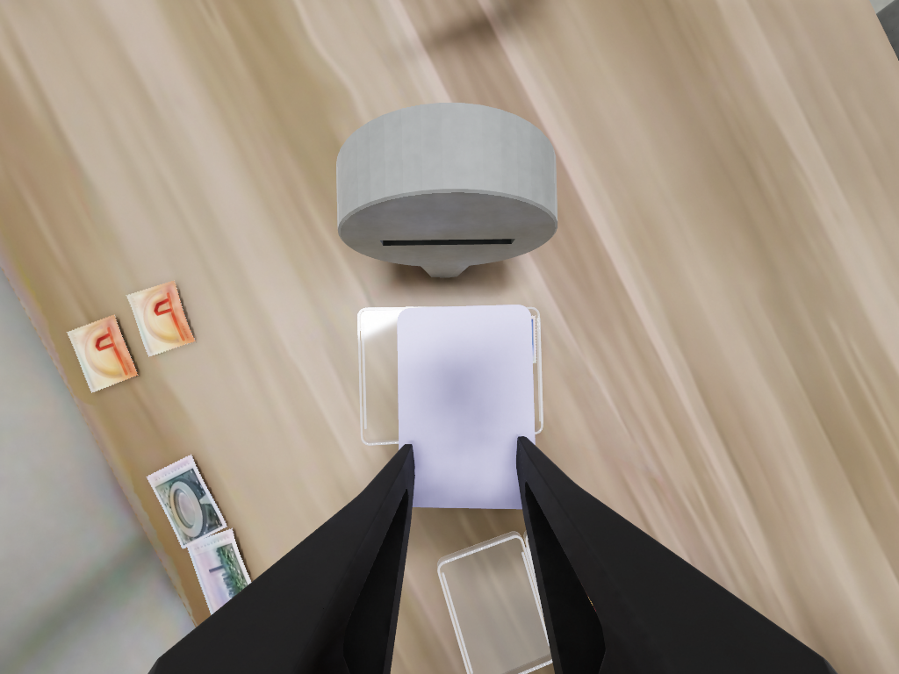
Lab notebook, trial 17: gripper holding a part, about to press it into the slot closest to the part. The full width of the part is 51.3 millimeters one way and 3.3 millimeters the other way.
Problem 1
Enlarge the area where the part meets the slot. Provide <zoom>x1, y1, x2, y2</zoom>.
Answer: <zoom>270, 160, 680, 570</zoom>
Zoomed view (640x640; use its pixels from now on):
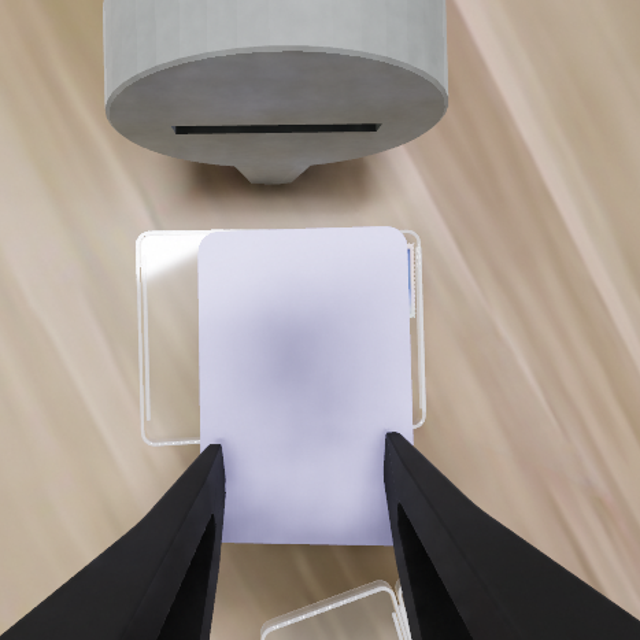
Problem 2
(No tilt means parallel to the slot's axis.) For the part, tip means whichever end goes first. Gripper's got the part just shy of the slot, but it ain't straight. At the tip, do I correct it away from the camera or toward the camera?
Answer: Toward
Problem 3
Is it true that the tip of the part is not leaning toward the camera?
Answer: Yes
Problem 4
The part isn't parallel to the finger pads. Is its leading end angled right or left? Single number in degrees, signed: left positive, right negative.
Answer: 0
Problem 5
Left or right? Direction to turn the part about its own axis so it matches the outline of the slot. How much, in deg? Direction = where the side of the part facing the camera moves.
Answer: Right, 6 deg
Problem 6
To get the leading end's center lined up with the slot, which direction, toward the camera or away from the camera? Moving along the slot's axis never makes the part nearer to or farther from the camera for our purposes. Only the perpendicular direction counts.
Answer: Away
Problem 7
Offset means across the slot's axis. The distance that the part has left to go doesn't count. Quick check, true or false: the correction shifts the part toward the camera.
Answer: False
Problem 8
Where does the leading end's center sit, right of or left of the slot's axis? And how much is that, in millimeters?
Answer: Right, 5 mm
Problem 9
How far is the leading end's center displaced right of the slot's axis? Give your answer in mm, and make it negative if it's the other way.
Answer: 5
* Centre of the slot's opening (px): (277,129)
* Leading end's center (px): (300,229)
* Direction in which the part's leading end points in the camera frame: [-0.02, -1.00, 0.04]
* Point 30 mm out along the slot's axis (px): (280,242)
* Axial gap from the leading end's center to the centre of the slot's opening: 28 mm
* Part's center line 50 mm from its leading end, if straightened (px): (305,430)
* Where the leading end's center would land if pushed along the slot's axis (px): (297,119)
